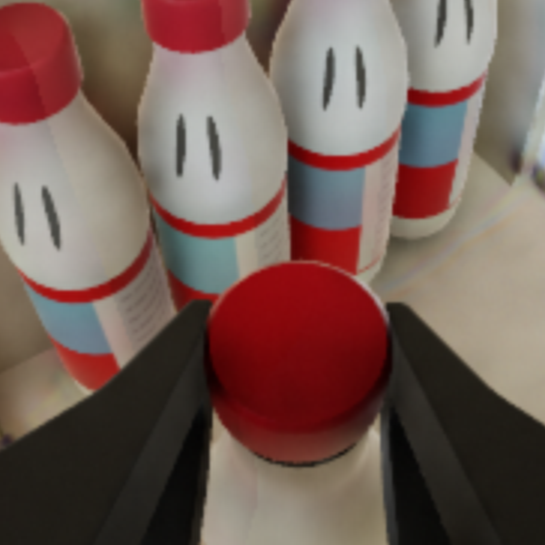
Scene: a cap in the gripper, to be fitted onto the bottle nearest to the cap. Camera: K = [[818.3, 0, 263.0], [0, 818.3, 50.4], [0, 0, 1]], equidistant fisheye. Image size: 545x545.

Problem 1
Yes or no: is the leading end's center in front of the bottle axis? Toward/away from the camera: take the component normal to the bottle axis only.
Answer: no
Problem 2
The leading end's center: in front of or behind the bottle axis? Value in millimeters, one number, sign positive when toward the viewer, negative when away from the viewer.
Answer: -2
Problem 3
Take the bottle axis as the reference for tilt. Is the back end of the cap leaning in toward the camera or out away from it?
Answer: toward
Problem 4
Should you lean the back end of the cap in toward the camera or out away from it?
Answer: away
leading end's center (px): x=297, y=377
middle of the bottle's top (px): x=299, y=398
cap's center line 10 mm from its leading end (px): x=298, y=352
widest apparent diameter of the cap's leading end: 179 px
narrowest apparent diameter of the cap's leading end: 163 px
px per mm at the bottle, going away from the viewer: 6.3
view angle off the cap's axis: 20°
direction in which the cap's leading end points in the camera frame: [0.03, 0.68, 0.73]
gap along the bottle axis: 3 mm
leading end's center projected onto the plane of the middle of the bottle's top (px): x=297, y=385
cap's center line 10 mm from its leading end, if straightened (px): x=297, y=346
